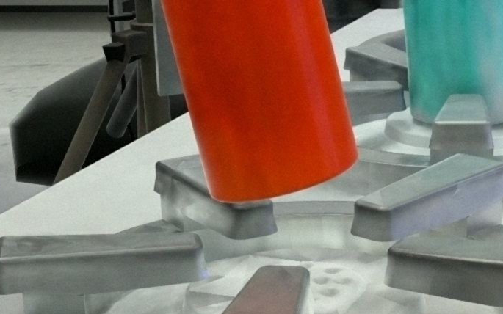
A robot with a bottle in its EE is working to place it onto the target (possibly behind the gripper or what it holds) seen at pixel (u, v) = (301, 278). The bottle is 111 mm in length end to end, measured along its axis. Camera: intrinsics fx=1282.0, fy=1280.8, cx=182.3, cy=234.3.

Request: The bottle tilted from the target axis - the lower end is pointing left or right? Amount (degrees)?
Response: right, 13 degrees
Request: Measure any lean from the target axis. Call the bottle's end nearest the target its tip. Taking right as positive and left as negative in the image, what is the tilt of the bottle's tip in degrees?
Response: 13°
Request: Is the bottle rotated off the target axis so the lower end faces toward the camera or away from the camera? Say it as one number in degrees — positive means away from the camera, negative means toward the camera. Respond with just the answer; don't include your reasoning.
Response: -3
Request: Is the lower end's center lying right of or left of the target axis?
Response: left
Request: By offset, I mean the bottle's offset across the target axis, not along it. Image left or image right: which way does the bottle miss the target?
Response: Image left
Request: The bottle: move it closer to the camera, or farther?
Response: Closer
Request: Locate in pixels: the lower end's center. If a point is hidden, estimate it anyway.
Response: (284, 178)
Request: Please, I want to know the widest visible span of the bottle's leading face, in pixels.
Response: 153 px
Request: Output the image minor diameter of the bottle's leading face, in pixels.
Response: 34 px
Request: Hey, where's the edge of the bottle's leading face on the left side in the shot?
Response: (210, 197)
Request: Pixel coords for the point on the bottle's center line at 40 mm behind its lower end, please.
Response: (240, 11)
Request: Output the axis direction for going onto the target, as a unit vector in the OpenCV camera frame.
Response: [0.06, 0.95, 0.31]
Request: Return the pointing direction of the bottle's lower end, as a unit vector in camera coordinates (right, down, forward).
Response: [0.27, 0.93, 0.24]
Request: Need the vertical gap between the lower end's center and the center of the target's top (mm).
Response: 24 mm
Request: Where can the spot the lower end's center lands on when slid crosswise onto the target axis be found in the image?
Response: (298, 182)
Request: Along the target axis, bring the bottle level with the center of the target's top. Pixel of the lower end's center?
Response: (288, 273)
